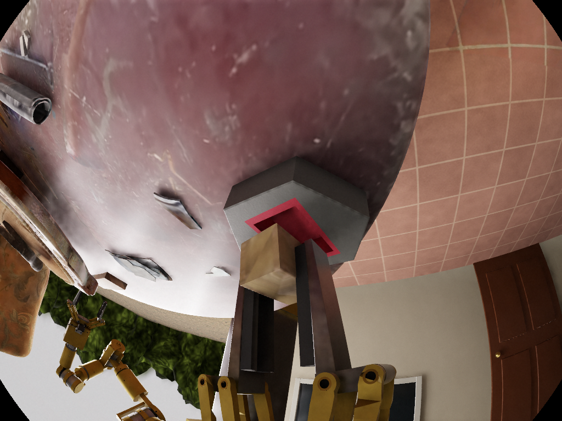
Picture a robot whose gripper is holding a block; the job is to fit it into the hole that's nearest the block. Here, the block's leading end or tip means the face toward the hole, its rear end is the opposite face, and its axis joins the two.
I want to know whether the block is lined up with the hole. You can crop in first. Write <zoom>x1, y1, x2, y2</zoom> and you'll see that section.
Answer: <zoom>180, 140, 370, 330</zoom>
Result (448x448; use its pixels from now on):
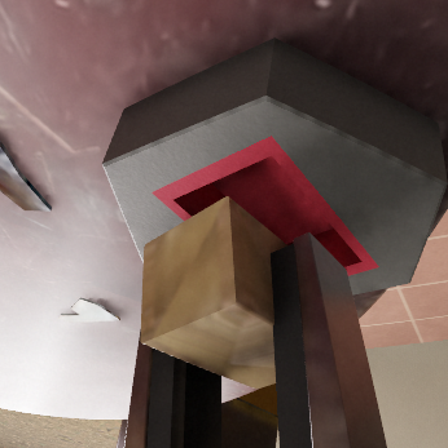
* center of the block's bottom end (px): (240, 261)
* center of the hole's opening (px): (272, 233)
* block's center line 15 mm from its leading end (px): (243, 309)
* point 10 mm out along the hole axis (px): (268, 261)
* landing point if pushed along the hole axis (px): (246, 223)
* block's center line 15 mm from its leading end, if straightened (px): (232, 309)
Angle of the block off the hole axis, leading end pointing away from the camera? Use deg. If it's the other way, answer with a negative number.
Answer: 1
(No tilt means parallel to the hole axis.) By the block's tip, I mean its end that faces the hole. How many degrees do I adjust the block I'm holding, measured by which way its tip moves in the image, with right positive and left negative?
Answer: 11°
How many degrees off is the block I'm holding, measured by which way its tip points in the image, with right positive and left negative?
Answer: -11°
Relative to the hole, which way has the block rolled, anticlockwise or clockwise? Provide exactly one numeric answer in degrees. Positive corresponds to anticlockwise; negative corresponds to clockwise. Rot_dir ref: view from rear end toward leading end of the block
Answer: 0
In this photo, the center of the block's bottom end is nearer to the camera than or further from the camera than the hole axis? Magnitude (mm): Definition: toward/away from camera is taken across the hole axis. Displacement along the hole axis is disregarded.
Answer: 3.5 mm nearer
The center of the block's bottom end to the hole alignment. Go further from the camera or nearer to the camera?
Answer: further
